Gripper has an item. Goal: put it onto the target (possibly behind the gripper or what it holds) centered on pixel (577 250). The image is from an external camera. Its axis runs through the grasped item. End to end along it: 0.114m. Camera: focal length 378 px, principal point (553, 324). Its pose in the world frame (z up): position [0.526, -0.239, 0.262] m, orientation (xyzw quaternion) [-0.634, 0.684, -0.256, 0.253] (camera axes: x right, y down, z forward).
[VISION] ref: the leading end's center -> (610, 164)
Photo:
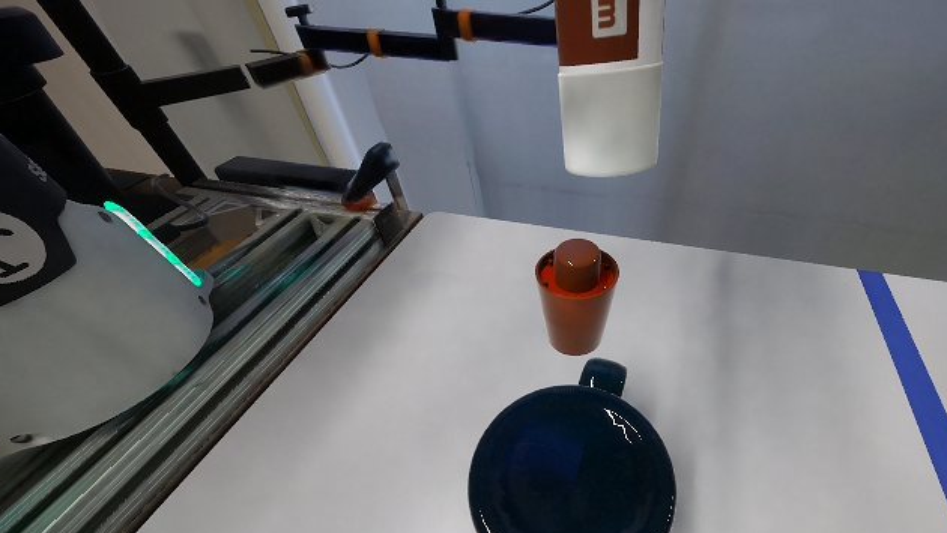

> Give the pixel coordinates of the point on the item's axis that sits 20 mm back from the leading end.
(609, 37)
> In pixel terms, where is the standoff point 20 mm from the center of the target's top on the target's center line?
(580, 157)
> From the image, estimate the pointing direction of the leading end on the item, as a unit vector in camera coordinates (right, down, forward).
[0.10, 0.80, 0.59]
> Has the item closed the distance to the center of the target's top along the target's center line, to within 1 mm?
no
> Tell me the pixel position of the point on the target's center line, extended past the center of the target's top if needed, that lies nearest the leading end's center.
(579, 182)
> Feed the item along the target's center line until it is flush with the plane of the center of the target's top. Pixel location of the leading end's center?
(604, 231)
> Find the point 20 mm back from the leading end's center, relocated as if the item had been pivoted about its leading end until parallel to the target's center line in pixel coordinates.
(621, 39)
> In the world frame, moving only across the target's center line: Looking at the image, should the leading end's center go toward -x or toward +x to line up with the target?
-x
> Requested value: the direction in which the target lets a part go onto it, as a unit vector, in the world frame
[0.00, 0.00, -1.00]
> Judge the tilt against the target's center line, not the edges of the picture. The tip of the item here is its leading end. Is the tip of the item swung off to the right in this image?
Yes.
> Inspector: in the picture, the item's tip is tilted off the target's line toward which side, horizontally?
Right
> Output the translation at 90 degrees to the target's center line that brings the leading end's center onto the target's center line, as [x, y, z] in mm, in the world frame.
[-6.4, 6.8, 0.0]
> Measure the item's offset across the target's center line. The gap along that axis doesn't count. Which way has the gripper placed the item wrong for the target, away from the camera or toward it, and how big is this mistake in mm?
Away from the camera, 7.5 mm.
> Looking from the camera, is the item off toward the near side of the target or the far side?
Far side
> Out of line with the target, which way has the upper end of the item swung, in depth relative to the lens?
Away from the lens
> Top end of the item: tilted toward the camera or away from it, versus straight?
Away
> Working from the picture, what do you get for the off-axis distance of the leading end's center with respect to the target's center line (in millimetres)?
9.3 mm
